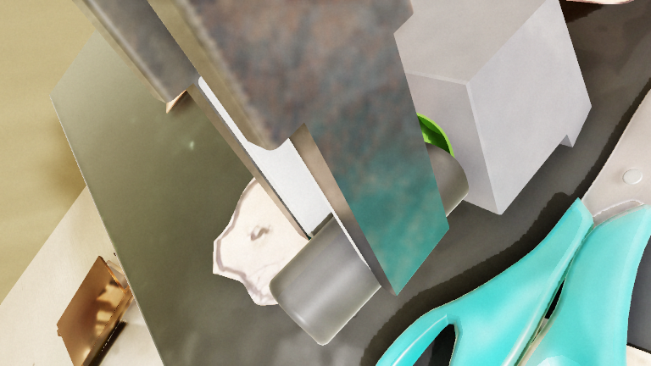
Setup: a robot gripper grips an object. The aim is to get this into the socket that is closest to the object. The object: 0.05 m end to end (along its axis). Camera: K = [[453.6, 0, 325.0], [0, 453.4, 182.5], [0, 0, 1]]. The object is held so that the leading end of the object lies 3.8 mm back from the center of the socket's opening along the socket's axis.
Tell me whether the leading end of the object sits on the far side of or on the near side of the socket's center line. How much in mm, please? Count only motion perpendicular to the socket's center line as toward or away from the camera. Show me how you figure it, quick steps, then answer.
Leading end at (436, 166), socket at (417, 139)
Gap along the axis ≈ 3.8 mm
Pushed straight in, it lands at (446, 155)
Its miss has a component of 6.6 px to the near side
Scale that way ≈ 1.94 px/mm
Offset = 6.6 / 1.94 = 3.4 mm
Answer: 3.4 mm to the near side

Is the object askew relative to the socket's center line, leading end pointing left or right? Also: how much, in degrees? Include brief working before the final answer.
Leading end at (436, 166)
30 mm back along its center line: (353, 253)
If it were straight, that would be at (355, 255)
The difference has a component of 3.2 px left
At about 4.5 px/mm, that's 3.2 / 4.5 = 0.7 mm
Its tail end leans asin(0.7 / 30) = 1° that way, so its leading end points right
Answer: 1 degree right
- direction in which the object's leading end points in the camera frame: [0.69, -0.66, 0.29]
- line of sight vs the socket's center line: 62 degrees
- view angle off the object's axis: 62 degrees
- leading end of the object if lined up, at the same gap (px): (407, 149)
